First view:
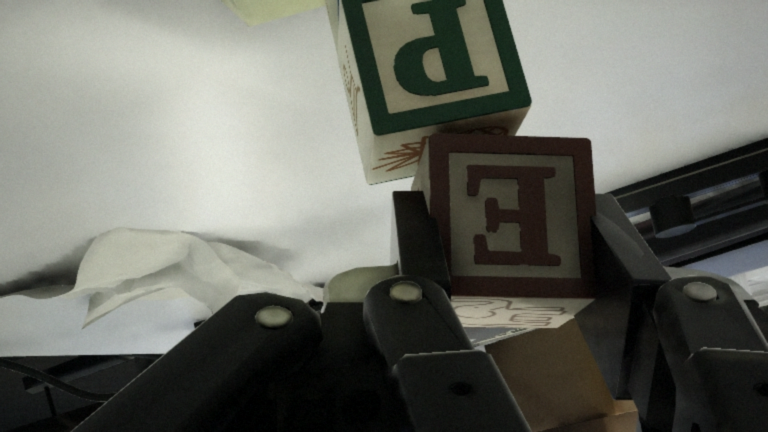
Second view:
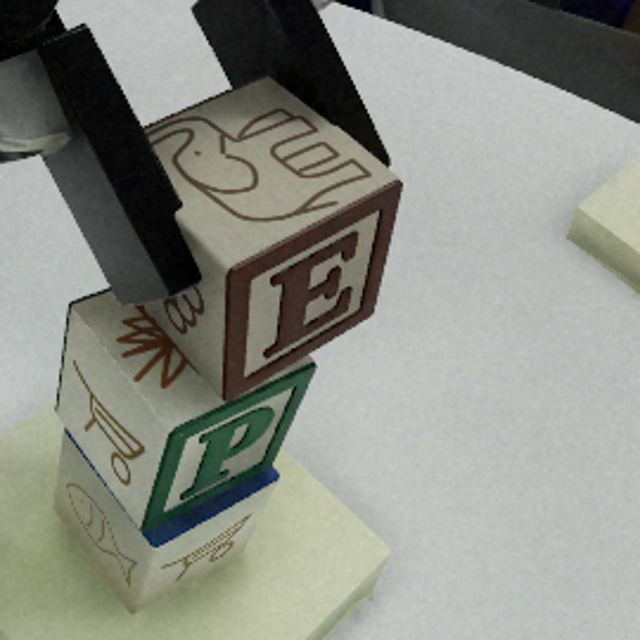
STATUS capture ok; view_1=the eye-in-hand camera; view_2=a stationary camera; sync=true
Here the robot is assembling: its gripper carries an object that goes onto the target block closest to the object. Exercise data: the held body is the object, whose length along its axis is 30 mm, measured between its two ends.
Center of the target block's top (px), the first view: (444, 148)
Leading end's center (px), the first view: (494, 163)
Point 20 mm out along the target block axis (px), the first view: (470, 246)
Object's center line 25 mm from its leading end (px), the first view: (499, 290)
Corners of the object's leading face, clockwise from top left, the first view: (428, 132), (591, 137), (549, 190), (410, 186)
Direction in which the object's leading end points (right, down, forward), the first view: [0.00, -0.96, 0.30]
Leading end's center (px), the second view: (246, 296)
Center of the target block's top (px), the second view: (194, 332)
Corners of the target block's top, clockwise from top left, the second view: (66, 301), (211, 249), (320, 363), (172, 434)
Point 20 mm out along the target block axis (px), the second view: (220, 238)
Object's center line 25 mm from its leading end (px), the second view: (252, 183)
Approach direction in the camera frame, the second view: [-0.12, 0.68, 0.72]
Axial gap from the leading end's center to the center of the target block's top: 4.8 mm
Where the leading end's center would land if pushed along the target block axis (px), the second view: (239, 317)
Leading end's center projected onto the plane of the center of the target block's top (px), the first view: (488, 141)

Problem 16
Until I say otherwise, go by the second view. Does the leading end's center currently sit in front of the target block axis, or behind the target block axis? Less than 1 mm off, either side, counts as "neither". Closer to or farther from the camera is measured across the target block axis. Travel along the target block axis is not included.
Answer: Behind

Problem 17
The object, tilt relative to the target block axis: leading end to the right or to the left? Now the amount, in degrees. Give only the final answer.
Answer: Right, 9°

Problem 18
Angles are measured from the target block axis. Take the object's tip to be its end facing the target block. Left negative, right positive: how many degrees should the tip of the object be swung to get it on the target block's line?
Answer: -9°

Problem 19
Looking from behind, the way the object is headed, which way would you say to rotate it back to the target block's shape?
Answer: Counterclockwise.

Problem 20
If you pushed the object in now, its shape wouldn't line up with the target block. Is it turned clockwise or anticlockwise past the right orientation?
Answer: It's turned clockwise past it.

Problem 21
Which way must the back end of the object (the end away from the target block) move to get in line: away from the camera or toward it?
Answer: Away from the camera

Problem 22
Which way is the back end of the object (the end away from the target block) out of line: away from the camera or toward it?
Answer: Toward it

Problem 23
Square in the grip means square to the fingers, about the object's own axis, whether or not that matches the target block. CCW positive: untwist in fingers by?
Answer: +2°

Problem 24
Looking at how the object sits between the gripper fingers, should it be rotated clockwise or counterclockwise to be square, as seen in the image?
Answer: Counterclockwise

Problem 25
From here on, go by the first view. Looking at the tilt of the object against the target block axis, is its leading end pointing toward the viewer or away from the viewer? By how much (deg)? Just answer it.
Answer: Away, 4°

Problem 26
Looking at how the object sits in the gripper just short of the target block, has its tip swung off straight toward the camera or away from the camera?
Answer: Its tip has swung 4° away from the camera.
